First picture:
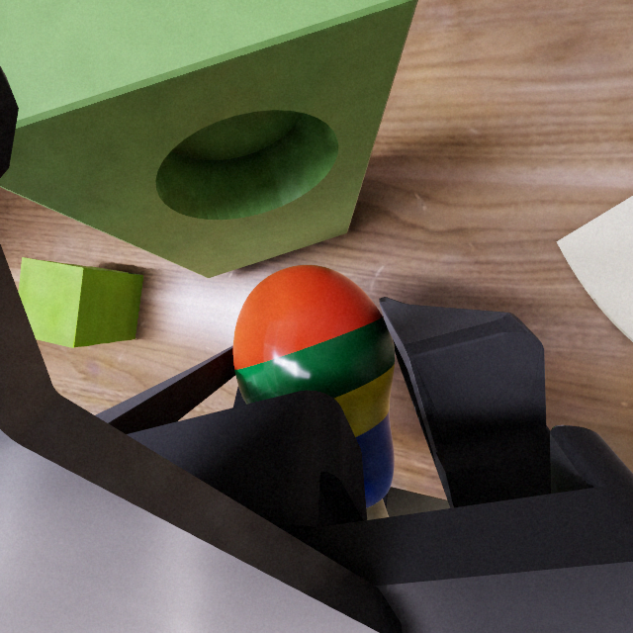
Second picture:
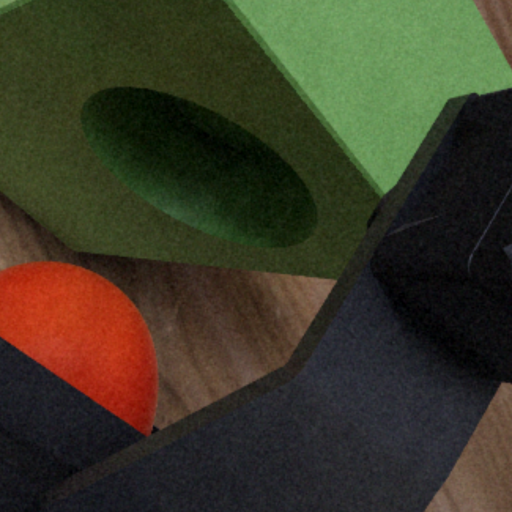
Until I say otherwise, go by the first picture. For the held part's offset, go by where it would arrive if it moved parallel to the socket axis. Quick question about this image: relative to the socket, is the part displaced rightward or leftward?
It's displaced rightward.
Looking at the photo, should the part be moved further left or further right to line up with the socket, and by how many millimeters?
Further left, 0.7 mm
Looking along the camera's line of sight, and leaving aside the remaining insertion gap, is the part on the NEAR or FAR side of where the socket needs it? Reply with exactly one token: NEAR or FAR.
FAR
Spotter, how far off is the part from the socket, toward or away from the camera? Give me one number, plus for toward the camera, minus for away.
-13.0 mm
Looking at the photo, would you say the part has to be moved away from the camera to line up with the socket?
No
